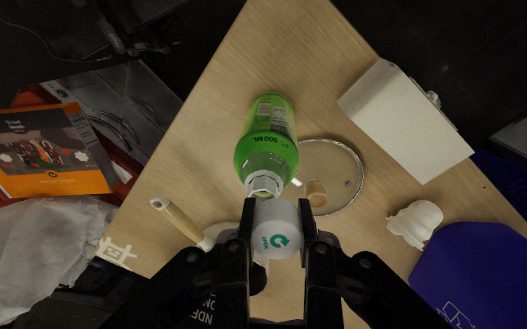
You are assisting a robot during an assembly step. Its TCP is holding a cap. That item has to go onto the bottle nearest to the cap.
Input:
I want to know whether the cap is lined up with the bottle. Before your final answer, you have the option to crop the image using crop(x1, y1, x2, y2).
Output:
crop(170, 120, 310, 260)
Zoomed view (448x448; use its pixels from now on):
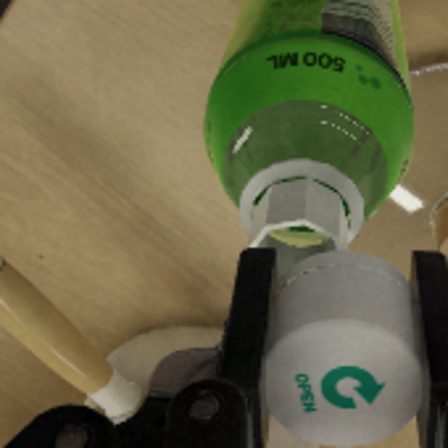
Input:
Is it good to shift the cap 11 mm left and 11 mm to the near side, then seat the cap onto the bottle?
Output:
No. That move goes the wrong way. Tilt the cap's rear end 6 degrees to the far side, pivoting on its leading end. Shift the cap 11 mm left and 11 mm to the far side. Then guide it straight on.
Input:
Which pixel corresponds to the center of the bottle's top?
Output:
(297, 259)
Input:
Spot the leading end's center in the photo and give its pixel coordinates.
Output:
(342, 311)
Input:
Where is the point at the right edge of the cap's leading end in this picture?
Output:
(417, 316)
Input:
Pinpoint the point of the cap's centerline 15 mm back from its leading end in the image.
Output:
(342, 365)
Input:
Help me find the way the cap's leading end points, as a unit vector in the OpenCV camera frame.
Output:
[0.06, -0.43, 0.90]
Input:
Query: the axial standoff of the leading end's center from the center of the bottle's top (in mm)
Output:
27 mm
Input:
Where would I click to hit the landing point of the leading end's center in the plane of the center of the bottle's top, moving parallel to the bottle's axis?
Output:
(344, 226)
